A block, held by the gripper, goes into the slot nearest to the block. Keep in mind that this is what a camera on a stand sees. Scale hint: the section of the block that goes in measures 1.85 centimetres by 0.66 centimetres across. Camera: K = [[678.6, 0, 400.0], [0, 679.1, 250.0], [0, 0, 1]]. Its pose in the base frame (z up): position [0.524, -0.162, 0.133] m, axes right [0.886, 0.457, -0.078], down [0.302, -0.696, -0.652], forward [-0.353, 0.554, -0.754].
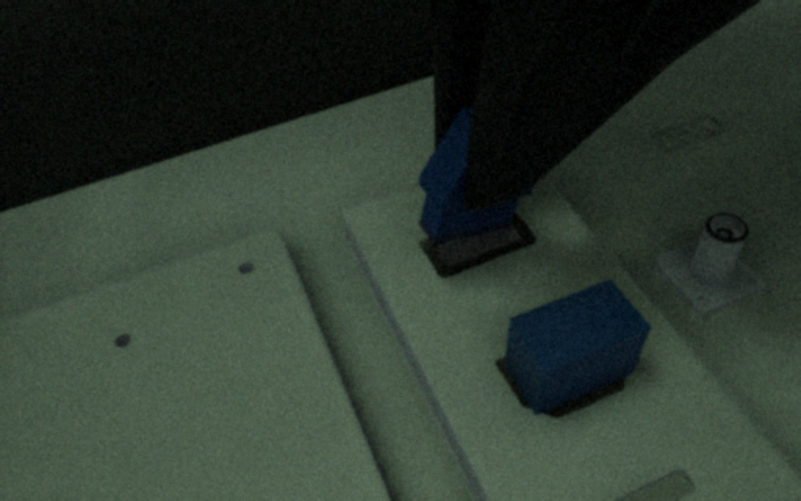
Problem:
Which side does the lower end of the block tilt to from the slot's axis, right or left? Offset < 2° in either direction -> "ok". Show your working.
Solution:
Lower end at (464, 226)
10 mm back along its center line: (475, 187)
If it were straight, that would be at (464, 191)
The difference has a component of 11.4 px right
At about 5.1 px/mm, that's 11.4 / 5.1 = 2.2 mm
Its upper end leans asin(2.2 / 10) = 13° that way, so its lower end points left
Answer: Left
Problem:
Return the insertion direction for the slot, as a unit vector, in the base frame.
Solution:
[0.00, 0.00, -1.00]
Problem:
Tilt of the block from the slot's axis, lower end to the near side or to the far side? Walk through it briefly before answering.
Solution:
Lower end at (464, 226)
10 mm back along its center line: (475, 187)
If it were straight, that would be at (464, 191)
The difference has a component of 5.6 px to the far side
At about 3.56 px/mm, that's 5.6 / 3.56 = 1.6 mm
Its upper end leans asin(1.6 / 10) = 9° that way, so its lower end points to the near side
Answer: Near side
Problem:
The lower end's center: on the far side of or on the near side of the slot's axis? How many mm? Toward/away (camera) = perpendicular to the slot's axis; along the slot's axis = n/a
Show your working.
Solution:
Lower end at (464, 226), slot at (478, 241)
Gap along the axis ≈ 13.3 mm
Pushed straight in, it lands at (465, 266)
Its miss has a component of 25.0 px to the near side
Scale that way ≈ 3.38 px/mm
Offset = 25.0 / 3.38 = 7.4 mm
Answer: 7.4 mm to the near side
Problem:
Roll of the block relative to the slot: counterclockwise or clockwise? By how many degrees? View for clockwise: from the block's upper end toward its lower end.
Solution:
4° counterclockwise
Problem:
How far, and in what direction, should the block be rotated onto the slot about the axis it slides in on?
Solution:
4 degrees clockwise
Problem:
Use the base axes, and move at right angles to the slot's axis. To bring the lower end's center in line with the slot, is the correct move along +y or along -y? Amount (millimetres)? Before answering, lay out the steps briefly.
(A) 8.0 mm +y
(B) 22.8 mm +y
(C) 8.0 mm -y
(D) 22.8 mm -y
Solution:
Move right ≈ 2.9 mm, along [0.92, 0.40, 0.00]
Move to the far side ≈ 7.4 mm, along [-0.40, 0.92, 0.00]
y: 2.9 × 0.4 + 7.4 × 0.92 = 8.0 mm
Answer: A
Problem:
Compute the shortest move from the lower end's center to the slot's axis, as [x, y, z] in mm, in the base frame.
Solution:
[-0.3, 7.9, 0.0]
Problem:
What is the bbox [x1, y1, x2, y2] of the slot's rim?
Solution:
[432, 217, 523, 267]
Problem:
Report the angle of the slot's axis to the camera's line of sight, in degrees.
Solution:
41
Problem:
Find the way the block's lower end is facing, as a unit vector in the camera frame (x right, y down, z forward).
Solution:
[-0.16, 0.75, 0.65]
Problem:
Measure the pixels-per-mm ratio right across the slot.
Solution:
4.4
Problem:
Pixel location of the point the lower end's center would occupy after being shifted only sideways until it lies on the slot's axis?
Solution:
(478, 200)
